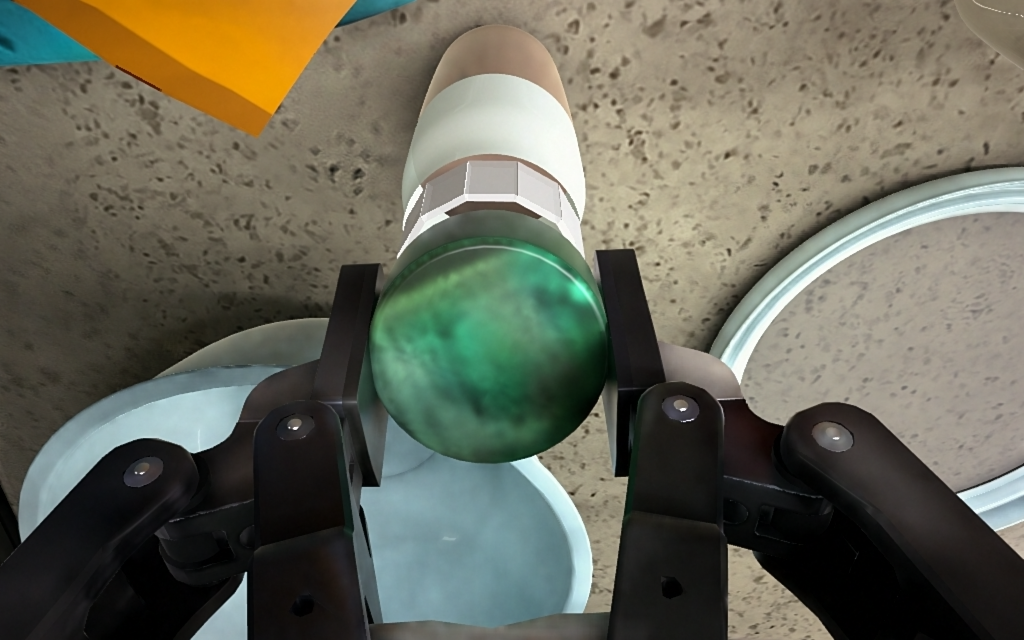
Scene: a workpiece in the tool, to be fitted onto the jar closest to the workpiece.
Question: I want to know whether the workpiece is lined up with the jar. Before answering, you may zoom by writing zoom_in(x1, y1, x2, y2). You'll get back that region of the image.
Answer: zoom_in(290, 110, 710, 530)
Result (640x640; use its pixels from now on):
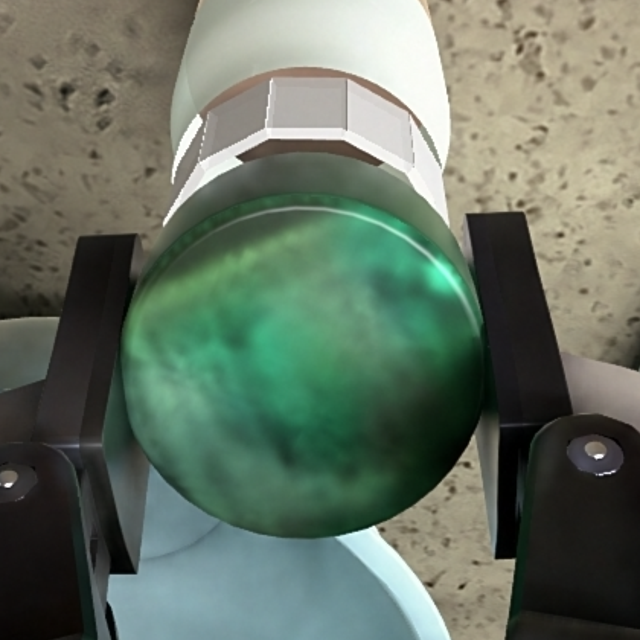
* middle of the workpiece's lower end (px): (306, 318)
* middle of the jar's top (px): (307, 255)
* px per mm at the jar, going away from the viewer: 6.7
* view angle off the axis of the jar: 32.7°
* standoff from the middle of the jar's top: 7.1 mm
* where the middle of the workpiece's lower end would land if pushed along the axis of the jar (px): (308, 286)

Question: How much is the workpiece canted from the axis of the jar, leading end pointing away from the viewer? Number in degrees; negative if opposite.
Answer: 13.9

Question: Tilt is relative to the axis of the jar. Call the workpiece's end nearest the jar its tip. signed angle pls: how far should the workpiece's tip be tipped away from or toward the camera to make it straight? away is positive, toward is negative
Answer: -13.9°

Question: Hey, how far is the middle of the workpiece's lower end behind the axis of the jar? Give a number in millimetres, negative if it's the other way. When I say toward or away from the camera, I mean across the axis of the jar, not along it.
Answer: 4.7
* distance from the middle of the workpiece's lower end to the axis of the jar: 4.7 mm
